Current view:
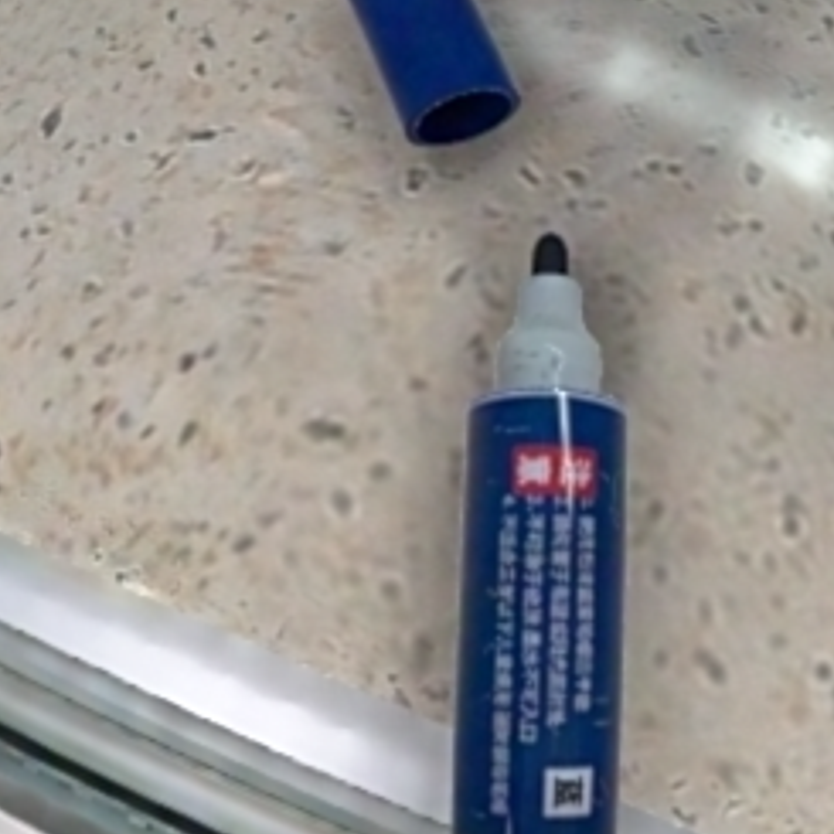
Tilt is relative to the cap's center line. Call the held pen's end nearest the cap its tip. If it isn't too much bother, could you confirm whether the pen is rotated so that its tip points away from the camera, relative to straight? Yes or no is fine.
Yes
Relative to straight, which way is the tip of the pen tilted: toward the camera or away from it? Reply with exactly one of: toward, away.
away
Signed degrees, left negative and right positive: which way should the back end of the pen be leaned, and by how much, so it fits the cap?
+19°
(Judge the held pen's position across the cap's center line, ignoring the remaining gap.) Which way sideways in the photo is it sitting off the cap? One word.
right
